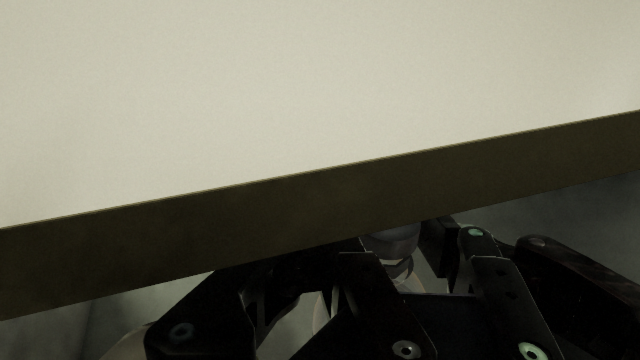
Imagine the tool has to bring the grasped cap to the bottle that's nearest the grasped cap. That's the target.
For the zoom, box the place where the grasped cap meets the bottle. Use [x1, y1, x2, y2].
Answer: [340, 170, 440, 270]
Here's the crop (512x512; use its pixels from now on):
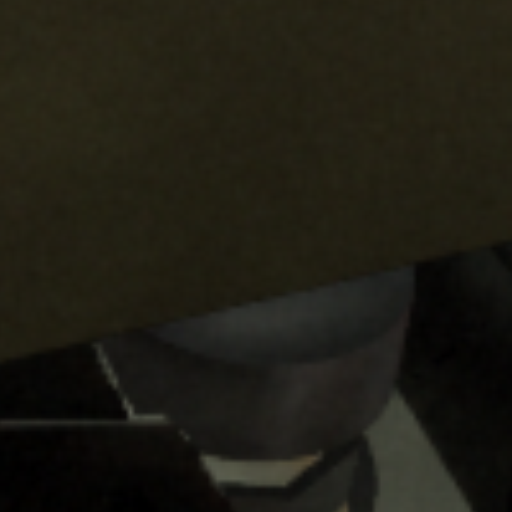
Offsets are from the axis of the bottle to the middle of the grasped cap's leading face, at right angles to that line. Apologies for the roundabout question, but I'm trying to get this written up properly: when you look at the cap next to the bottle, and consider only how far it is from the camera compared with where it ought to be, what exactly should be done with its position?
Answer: Move it closer to the camera
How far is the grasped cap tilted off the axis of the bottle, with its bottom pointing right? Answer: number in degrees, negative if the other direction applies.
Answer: +1
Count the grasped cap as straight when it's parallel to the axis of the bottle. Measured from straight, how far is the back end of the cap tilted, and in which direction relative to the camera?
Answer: 4°, away from the camera
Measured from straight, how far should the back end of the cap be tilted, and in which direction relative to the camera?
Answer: 4°, toward the camera
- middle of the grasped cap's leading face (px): [234, 346]
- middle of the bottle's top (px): [230, 398]
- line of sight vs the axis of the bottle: 42 degrees
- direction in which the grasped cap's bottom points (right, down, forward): [0.00, 0.83, 0.56]
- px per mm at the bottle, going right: 11.9
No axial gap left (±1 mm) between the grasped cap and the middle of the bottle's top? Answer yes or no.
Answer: yes
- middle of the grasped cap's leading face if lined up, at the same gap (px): [231, 391]
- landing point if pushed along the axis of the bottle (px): [233, 354]
